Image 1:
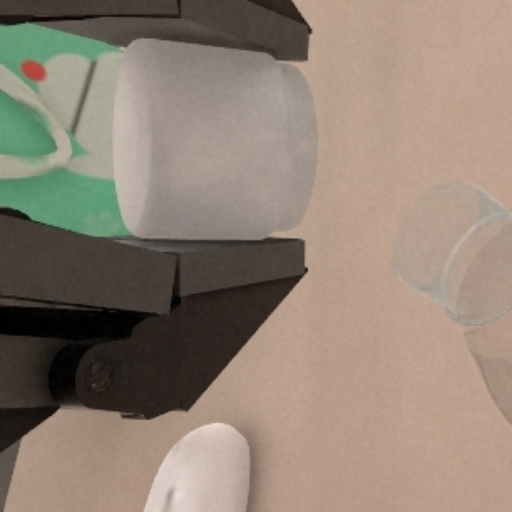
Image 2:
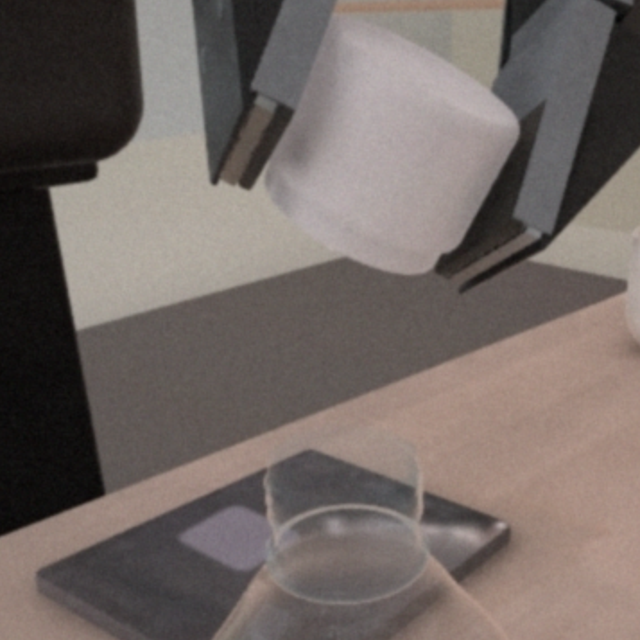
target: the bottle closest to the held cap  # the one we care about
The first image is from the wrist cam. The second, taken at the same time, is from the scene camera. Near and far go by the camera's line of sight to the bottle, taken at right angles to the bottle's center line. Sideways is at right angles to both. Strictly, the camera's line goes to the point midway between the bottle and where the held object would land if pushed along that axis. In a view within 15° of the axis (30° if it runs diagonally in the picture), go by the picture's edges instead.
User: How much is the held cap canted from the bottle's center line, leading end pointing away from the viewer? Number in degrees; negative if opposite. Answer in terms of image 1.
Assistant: -3

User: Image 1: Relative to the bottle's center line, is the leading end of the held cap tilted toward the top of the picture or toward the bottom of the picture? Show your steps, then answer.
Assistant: Leading end at (288, 148)
20 mm back along its center line: (161, 140)
If it were straight, that would be at (184, 83)
The difference has a component of 61.1 px toward the bottom of the picture
At about 6.3 px/mm, that's 61.1 / 6.3 = 9.7 mm
Its back end leans asin(9.7 / 20) = 29° that way, so its leading end points toward the top of the picture
Final answer: Up

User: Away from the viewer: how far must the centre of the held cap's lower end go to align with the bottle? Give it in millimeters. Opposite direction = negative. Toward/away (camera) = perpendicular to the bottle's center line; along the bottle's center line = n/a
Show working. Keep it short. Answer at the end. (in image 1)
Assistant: Image 1: leading end at (288, 148), bottle at (440, 235)
Image 2: leading end at (351, 219), bottle at (343, 469)
Let g be the gap along the axis, d the offset away from image 1's camera, and s the offset downward in image 1
s ≈ 1.8 mm
In image 1 it looks 30.3 mm out along the axis: 0.81 g + 0.58 d = 30.3
In image 2 it looks 38.1 mm out along the axis: 0.88 g - 0.47 d - 0.11 s = 38.1
Solving: g = 40.9 mm, d = -4.9 mm
Final answer: 4.9

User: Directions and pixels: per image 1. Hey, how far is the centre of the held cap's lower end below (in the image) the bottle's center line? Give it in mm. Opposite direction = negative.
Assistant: 1.8
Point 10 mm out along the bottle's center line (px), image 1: (407, 213)
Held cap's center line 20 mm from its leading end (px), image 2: (411, 98)
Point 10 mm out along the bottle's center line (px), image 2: (341, 416)
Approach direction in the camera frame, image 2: [0.02, 0.90, 0.43]
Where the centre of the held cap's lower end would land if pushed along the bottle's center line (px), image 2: (360, 456)
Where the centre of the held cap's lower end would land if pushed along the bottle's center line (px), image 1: (448, 250)
